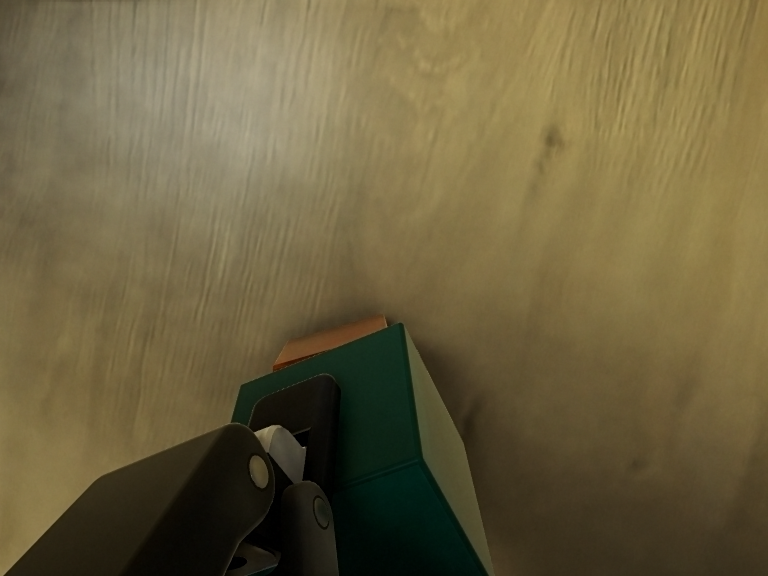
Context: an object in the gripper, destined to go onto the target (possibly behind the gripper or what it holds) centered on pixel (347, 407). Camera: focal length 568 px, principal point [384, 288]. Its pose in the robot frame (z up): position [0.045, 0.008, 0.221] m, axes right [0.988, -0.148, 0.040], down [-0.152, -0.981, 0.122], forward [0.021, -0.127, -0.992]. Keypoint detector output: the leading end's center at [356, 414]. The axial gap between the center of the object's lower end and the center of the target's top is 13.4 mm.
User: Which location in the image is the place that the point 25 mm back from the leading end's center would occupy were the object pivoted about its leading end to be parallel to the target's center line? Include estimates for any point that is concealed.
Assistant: [356, 448]
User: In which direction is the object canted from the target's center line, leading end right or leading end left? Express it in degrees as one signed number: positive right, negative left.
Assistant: -1.3
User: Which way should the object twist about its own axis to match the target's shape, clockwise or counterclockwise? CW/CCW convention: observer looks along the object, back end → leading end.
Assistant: Clockwise
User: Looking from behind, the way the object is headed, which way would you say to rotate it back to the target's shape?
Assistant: Clockwise.
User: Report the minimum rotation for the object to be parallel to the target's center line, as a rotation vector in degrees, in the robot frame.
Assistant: [-22, 3, 0]
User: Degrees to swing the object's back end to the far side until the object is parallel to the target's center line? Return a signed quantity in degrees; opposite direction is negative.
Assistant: -21.9
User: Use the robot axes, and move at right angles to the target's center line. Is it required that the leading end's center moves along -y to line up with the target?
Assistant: Yes
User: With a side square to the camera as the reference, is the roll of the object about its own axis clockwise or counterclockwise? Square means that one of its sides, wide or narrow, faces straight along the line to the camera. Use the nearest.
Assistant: Counterclockwise
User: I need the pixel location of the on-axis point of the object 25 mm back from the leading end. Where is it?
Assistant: [356, 480]
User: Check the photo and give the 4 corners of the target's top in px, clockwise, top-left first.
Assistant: [270, 366], [389, 332], [421, 446], [305, 479]
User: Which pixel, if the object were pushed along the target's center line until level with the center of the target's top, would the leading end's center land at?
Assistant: [357, 400]
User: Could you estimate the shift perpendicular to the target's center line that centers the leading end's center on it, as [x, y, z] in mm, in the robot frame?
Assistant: [-3.5, -1.7, 0.0]
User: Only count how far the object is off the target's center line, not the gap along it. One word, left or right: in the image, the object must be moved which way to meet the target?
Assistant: left
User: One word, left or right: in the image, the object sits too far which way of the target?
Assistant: right
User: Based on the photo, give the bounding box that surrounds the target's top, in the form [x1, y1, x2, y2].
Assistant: [270, 332, 421, 479]
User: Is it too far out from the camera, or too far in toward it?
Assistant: Too far in toward the camera, 2.3 mm.
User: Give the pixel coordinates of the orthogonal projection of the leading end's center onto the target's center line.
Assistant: [346, 422]
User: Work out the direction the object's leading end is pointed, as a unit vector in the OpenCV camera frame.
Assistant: [-0.04, -0.48, 0.87]
